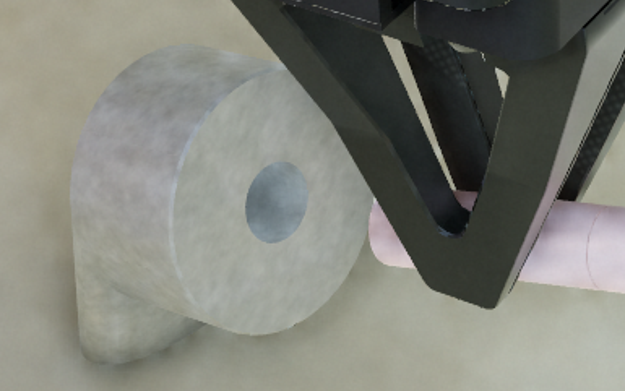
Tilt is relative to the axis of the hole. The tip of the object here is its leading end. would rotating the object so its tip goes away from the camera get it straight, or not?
yes
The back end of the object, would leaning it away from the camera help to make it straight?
No
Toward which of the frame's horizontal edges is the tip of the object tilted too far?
Toward the bottom edge
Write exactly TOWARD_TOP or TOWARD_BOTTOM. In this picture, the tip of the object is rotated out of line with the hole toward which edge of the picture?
TOWARD_BOTTOM
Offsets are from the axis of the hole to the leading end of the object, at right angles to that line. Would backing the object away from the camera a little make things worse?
Yes
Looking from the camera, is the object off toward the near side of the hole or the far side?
Far side
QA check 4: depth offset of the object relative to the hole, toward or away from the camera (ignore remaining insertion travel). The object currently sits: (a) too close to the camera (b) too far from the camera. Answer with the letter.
b
